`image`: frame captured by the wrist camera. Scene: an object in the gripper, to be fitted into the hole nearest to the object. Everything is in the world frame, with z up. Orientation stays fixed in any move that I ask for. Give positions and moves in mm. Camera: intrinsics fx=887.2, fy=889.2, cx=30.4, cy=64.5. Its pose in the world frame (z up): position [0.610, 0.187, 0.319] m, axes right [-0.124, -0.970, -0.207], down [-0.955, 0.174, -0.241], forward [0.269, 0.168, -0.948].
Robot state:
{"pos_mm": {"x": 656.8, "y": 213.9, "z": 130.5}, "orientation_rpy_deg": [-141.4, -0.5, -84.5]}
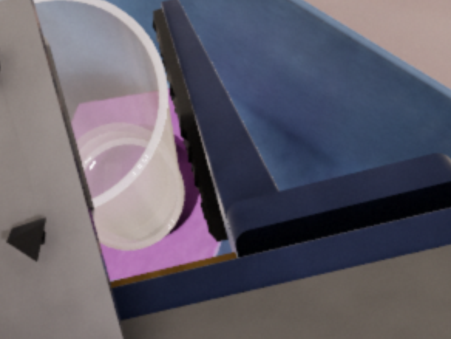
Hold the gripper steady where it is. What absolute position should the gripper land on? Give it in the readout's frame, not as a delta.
{"x": 656.8, "y": 213.9, "z": 130.5}
